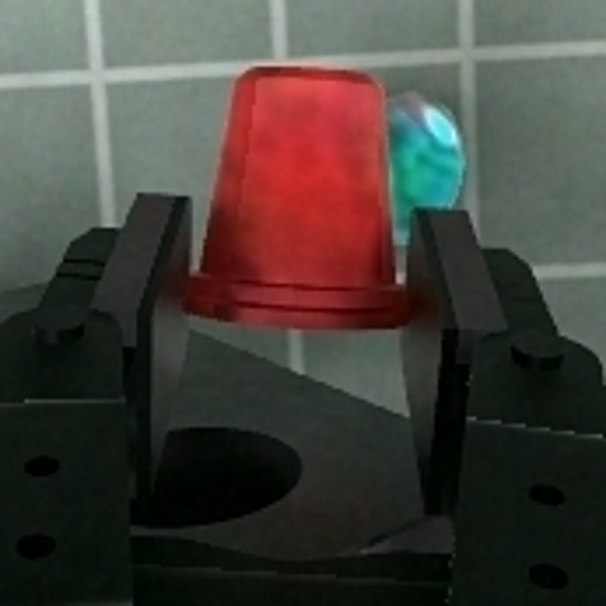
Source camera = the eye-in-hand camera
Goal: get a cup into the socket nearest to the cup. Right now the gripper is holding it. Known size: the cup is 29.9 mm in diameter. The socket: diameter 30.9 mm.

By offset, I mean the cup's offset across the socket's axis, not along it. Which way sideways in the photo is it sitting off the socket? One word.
right
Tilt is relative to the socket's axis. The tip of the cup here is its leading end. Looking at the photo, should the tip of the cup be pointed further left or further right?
It should be pointed further right.
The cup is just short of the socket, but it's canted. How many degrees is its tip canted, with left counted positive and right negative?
+7°
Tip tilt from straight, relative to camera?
11° toward the camera.
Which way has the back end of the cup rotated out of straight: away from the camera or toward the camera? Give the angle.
Away from the camera, 11°
